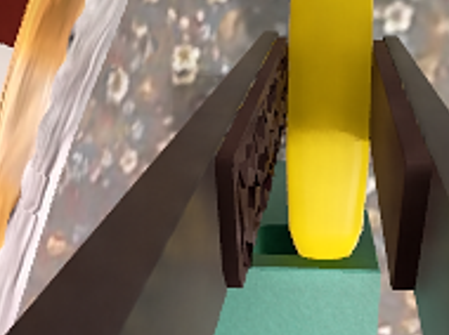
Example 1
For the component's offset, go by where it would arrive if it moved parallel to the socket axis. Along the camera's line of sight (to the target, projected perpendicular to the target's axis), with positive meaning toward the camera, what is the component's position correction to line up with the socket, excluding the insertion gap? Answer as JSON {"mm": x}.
{"mm": -9.0}

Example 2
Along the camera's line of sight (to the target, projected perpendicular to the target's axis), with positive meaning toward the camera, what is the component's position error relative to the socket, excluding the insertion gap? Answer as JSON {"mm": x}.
{"mm": 9.0}

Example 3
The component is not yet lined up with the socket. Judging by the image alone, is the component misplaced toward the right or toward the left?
Toward the right

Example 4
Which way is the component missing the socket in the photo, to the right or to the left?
It's missing it to the right.
